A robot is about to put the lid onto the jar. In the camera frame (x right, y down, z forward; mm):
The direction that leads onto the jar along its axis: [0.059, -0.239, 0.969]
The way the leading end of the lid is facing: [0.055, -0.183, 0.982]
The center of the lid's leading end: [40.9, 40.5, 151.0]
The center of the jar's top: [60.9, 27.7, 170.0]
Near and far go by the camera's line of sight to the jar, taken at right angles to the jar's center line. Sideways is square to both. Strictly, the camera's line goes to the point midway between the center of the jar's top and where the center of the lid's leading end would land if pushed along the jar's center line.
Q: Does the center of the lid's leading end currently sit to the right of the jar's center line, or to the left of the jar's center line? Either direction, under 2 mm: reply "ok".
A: left

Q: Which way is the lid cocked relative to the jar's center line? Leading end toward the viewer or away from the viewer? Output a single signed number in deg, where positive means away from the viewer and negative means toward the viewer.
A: +3

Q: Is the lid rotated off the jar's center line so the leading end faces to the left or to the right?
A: left
